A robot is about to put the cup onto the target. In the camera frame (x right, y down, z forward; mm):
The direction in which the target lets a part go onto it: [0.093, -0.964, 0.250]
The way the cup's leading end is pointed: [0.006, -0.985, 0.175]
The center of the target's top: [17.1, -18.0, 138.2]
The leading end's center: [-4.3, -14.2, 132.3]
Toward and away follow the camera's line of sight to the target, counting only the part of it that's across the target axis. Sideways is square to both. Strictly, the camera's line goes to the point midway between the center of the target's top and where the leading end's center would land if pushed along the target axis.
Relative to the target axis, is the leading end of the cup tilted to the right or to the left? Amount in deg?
Left, 5°
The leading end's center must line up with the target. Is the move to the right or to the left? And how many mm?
Right, 20.8 mm
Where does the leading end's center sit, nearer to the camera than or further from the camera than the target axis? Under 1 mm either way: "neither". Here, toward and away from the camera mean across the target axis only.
Nearer
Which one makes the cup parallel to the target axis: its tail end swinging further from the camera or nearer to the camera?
Nearer
